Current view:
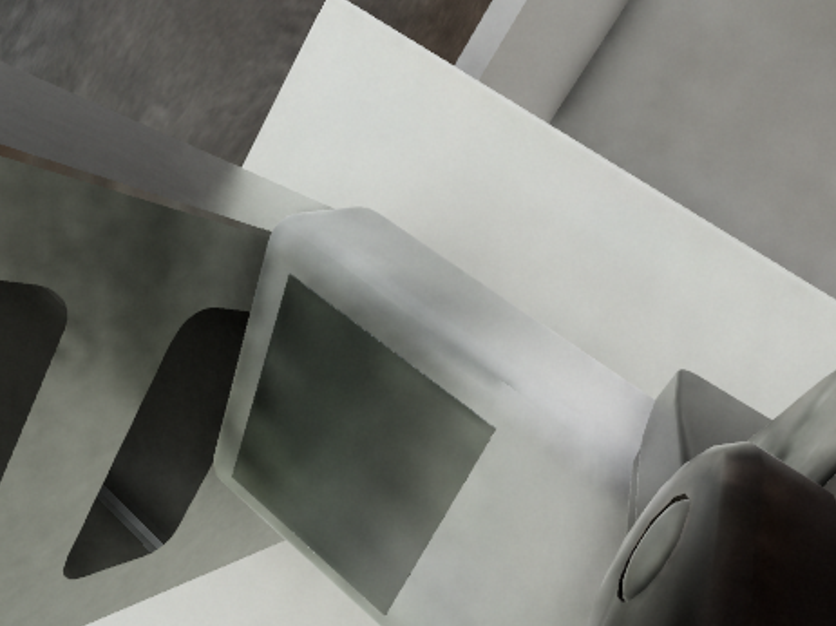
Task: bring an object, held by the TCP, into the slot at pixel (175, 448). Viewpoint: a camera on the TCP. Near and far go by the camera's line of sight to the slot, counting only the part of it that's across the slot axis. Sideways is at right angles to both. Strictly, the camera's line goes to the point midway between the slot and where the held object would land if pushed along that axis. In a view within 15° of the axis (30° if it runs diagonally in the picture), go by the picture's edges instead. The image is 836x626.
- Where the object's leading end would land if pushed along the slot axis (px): (272, 337)
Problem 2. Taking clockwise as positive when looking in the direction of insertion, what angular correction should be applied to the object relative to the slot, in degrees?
19°
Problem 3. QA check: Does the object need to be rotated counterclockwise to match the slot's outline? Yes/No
No
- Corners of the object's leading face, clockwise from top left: (265, 208), (360, 199), (284, 428), (203, 467)
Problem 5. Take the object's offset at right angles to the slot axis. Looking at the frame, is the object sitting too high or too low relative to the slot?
Too high
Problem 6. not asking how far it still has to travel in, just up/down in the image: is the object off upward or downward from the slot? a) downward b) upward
b
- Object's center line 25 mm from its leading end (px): (417, 453)
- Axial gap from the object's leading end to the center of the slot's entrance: 1.0 mm
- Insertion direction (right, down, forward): [-0.76, -0.59, 0.27]
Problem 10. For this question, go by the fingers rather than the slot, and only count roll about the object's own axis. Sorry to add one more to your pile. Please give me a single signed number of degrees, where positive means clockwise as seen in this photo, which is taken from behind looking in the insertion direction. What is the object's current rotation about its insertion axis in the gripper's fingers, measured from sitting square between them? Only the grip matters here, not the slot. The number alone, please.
-9
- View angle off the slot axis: 60°
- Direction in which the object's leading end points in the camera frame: [-0.76, -0.59, 0.27]
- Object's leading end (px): (277, 341)
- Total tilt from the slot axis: 0°
